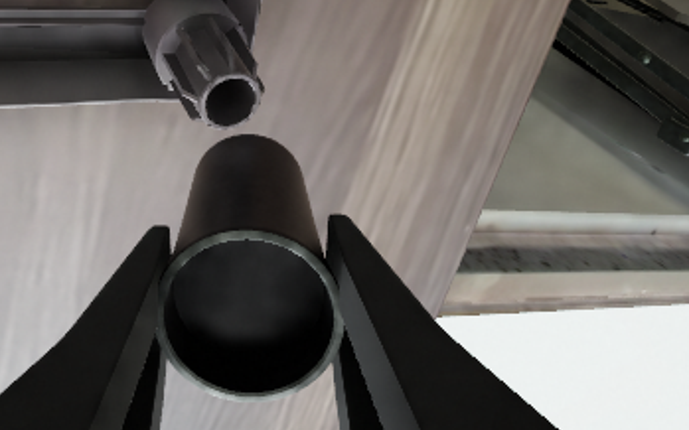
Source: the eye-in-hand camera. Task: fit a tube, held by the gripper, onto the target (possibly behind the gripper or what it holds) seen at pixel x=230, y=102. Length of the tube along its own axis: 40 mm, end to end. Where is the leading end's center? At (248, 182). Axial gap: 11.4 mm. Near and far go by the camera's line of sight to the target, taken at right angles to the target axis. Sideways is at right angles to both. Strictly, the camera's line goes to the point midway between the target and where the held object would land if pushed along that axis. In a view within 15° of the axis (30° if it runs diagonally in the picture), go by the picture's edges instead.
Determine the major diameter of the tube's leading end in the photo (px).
110 px
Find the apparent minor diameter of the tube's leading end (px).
101 px
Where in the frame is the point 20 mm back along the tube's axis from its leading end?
(248, 238)
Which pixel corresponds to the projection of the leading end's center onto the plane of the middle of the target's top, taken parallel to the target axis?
(230, 150)
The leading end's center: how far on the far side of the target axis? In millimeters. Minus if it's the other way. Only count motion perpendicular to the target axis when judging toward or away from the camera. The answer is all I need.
+11.4
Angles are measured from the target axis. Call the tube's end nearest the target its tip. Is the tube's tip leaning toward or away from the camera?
It's leaning away from the camera.
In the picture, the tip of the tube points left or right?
right
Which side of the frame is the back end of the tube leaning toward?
Left
